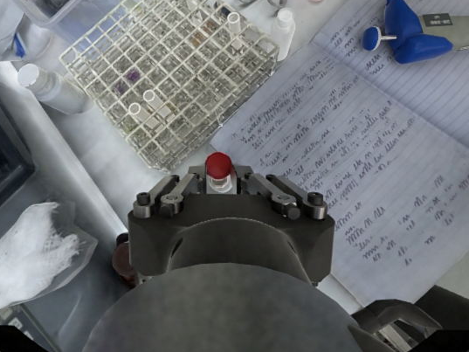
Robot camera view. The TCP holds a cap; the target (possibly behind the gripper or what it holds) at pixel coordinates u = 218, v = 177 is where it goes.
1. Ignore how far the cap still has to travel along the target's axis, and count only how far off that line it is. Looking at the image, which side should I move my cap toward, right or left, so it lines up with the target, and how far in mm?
Left, 1.8 mm
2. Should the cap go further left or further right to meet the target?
left
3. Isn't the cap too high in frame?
Yes
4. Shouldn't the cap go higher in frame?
No
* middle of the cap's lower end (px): (218,167)
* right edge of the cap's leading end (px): (231,167)
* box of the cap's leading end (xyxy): [204, 154, 231, 180]
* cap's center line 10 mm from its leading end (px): (218,165)
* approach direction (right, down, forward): [0.19, 0.25, 0.95]
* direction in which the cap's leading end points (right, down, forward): [0.08, 0.26, 0.96]
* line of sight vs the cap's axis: 8 degrees
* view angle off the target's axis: 7 degrees
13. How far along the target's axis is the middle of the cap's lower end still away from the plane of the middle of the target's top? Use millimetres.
Can't tell exactly from nearly end-on: probably 1 to 27 mm. A look from the side would help.
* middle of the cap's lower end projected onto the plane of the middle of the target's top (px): (219,169)
